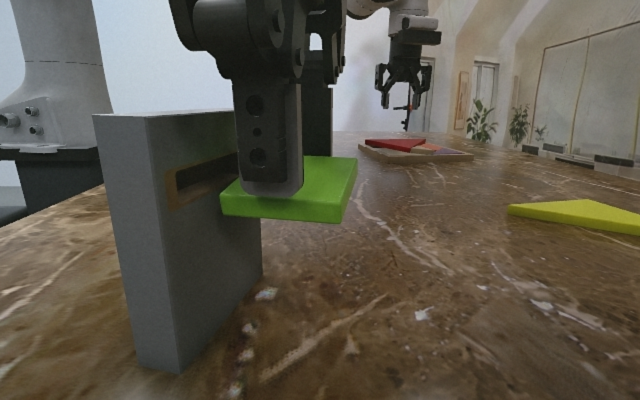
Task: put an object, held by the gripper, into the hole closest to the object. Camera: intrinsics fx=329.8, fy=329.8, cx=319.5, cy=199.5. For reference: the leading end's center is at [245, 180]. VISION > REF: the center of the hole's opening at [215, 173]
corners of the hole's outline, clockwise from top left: [174, 171], [241, 150], [243, 174], [178, 204]
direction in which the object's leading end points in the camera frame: [-0.97, -0.07, 0.22]

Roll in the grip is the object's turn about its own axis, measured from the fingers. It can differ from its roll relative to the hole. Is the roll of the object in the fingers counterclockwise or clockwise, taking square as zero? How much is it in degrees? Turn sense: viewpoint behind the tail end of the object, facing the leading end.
10.0° counterclockwise
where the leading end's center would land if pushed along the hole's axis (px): [230, 179]

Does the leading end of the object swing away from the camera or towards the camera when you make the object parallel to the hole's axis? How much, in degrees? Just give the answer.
0.3° away

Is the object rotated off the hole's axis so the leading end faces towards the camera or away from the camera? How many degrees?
0.3° towards
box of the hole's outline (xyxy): [174, 150, 243, 204]
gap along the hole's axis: 7.4 mm
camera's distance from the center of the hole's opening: 14.6 cm

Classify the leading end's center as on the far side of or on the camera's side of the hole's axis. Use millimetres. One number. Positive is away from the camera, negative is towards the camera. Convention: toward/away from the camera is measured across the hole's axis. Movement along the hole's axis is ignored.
13.7

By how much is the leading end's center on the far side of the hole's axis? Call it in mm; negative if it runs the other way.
13.7

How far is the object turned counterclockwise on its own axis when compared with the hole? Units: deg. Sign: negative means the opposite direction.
10.3
